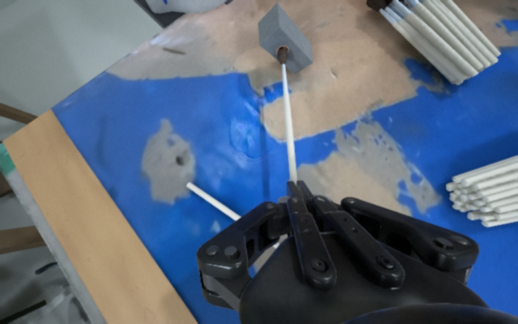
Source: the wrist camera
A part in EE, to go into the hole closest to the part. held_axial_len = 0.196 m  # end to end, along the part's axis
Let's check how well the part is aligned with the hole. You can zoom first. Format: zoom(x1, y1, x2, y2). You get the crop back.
zoom(230, 10, 330, 110)
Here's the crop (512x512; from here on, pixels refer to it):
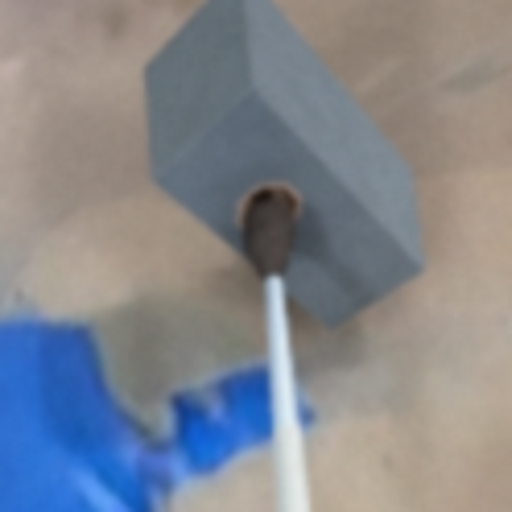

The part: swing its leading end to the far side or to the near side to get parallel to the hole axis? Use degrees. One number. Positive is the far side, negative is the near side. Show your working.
If it were straight, the part would be seen about 45° from end-on
It's seen about 45° from end-on
Its back end leans 45 - 45 = 0°
Answer: 0

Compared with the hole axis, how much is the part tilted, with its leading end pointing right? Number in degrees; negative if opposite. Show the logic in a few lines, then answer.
Leading end at (266, 207)
50 mm back along its center line: (283, 399)
If it were straight, that would be at (284, 399)
The difference has a component of 1.3 px left
At about 4.69 px/mm, that's 1.3 / 4.69 = 0.3 mm
Its back end leans asin(0.3 / 50) = 0° that way
Answer: 0
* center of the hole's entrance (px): (268, 211)
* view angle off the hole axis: 45°
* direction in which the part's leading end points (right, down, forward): [-0.05, -0.98, 0.21]
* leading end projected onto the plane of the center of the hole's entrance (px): (265, 198)
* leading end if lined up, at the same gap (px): (269, 220)
